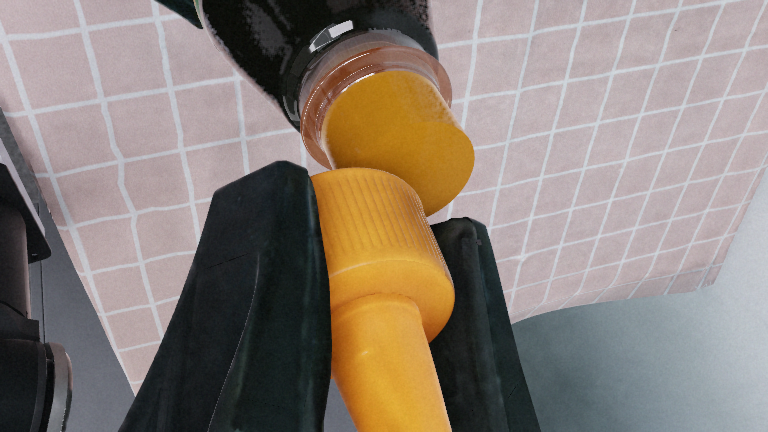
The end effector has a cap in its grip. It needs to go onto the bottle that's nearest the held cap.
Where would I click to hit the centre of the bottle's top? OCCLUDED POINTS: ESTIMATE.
x=410, y=177
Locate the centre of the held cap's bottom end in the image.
x=335, y=235
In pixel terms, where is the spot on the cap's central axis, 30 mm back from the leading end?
x=386, y=379
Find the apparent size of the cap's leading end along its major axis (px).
184 px
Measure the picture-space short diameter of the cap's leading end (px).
122 px
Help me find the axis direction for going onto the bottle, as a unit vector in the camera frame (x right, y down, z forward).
[-0.32, -0.69, 0.65]
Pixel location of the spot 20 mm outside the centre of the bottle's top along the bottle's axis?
x=452, y=255
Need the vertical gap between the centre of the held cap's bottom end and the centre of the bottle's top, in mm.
8.2 mm
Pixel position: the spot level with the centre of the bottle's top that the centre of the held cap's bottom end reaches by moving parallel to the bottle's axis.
x=322, y=203
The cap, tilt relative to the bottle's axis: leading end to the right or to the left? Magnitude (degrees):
right, 2°
